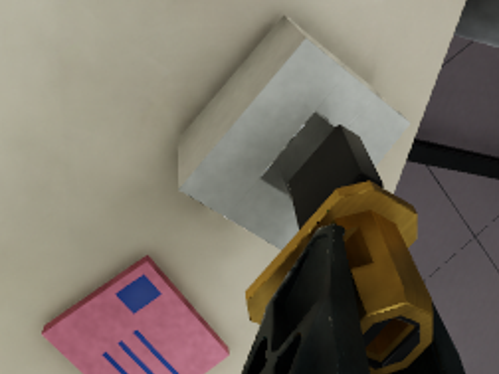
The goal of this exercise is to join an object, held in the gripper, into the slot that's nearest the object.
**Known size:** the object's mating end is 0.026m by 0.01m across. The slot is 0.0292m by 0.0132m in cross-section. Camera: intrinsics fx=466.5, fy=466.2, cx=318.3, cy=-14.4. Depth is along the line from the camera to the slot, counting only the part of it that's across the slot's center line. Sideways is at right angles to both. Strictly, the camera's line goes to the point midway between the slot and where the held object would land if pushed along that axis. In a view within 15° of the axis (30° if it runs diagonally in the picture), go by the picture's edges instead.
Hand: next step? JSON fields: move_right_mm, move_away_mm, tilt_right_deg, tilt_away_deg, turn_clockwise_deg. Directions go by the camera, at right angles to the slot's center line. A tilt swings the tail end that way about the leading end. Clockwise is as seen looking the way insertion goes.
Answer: {"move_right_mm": -5.4, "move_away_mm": 7.1, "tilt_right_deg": 7, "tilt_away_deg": -6, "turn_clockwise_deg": 4}
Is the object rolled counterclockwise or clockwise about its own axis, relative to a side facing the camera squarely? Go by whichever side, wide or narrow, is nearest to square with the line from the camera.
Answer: Counterclockwise
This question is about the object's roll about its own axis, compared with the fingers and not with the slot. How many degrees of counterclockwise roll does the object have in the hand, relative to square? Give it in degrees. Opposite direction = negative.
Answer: +1
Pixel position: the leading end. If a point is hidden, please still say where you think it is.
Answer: (323, 158)
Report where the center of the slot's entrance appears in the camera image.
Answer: (302, 154)
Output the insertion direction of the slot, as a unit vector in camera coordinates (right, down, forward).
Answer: [-0.29, -0.18, 0.94]
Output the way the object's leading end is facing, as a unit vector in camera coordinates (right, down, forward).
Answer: [-0.22, -0.32, 0.92]
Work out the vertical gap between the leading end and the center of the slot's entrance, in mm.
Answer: 19 mm
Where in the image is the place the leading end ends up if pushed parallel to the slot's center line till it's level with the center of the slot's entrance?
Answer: (307, 131)
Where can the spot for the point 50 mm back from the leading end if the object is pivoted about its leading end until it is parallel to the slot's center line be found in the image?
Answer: (392, 279)
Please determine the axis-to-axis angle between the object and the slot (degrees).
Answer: 9 deg
